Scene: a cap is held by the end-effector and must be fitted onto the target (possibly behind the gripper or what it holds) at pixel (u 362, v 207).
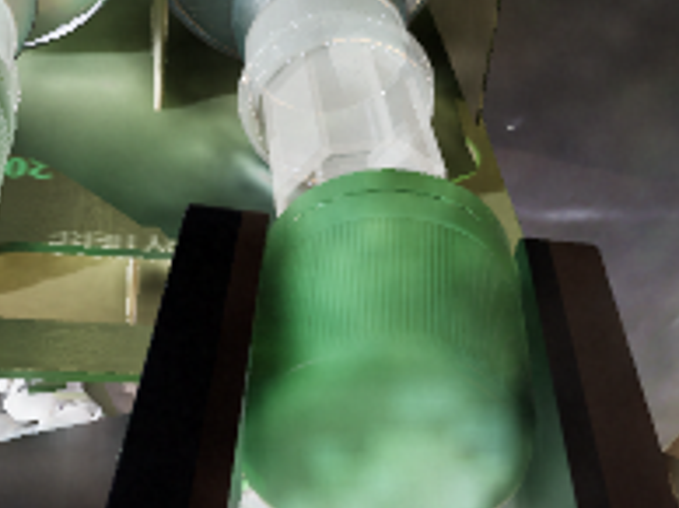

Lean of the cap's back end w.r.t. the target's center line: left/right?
Left
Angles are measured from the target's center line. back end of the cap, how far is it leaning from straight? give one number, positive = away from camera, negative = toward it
-6°
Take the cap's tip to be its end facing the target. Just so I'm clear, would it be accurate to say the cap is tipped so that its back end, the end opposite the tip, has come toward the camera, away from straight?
Yes
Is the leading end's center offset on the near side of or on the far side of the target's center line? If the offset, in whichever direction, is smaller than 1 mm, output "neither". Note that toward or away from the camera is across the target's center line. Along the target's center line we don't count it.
Near side
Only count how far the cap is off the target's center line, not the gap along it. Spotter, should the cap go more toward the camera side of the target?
No
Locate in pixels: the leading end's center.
[388, 267]
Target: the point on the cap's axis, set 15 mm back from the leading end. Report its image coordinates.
[387, 384]
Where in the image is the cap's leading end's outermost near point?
[367, 167]
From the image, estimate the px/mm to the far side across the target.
6.5
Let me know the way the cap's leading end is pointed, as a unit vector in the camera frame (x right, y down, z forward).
[-0.03, -0.54, 0.84]
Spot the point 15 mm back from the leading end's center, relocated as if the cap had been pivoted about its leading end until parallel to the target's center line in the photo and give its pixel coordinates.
[417, 390]
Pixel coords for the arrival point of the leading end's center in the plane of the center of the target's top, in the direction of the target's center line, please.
[366, 174]
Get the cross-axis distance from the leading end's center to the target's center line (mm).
4.9
